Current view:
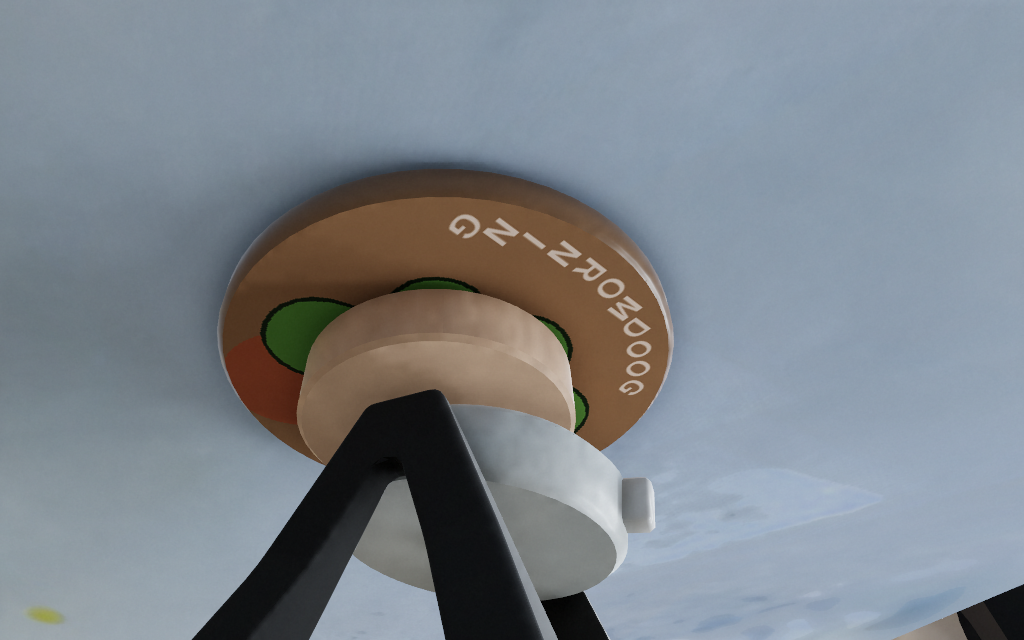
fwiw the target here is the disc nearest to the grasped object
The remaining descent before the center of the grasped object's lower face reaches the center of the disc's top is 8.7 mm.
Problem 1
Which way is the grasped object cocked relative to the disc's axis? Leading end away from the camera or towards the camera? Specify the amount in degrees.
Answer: 3° towards
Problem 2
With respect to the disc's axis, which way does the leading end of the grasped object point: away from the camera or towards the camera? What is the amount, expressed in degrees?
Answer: 3° towards
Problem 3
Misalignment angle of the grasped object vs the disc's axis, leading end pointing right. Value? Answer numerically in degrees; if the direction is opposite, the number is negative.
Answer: 8
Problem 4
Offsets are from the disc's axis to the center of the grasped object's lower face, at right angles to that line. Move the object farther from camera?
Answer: No
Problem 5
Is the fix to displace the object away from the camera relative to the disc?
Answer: No
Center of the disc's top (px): (438, 431)
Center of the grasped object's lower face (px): (484, 477)
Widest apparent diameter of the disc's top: 282 px
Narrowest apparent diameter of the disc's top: 165 px
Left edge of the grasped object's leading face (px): (352, 460)
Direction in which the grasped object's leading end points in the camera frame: [0.10, -0.74, 0.66]
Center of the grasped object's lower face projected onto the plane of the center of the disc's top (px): (484, 441)
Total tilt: 9°
